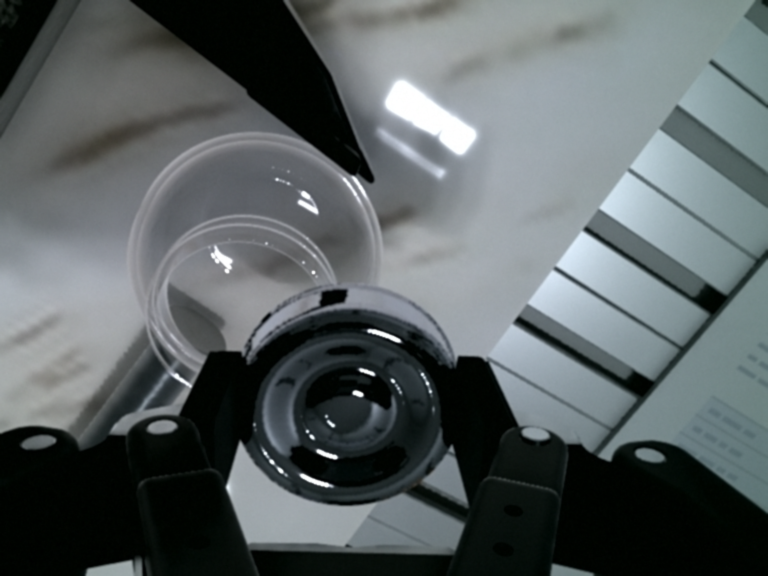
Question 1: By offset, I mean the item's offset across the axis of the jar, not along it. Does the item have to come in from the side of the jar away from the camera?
Yes
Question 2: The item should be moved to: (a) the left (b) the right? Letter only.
a
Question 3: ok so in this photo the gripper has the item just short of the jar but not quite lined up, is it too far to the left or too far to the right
too far to the right
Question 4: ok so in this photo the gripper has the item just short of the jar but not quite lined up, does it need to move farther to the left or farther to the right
farther to the left
